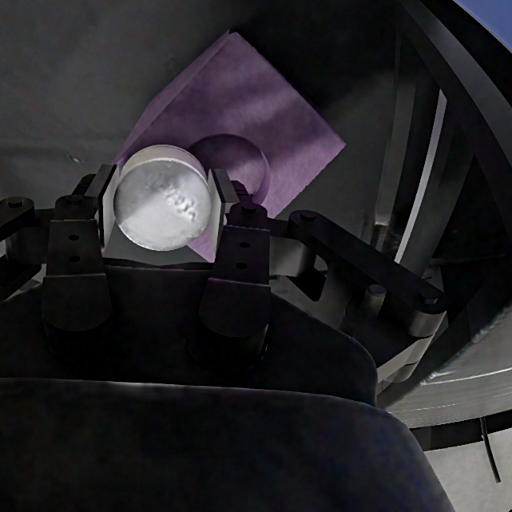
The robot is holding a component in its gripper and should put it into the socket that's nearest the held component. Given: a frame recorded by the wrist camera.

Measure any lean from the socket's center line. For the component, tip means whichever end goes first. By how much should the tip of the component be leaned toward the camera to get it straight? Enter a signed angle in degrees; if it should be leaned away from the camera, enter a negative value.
3°
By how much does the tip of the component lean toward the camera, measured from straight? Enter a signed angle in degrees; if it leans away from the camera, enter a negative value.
-3°
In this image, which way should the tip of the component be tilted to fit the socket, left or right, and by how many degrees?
Right, 4 degrees
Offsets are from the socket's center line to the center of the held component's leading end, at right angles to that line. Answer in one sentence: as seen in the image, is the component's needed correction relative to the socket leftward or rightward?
Its needed correction is rightward.
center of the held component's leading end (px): (163,188)
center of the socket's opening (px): (222,181)
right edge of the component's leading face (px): (208,186)
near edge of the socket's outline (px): (221,133)
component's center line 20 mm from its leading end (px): (162,204)
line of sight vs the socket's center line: 22 degrees
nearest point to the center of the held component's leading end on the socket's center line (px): (222,184)
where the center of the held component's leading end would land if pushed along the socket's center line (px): (163,185)
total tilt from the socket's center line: 5 degrees
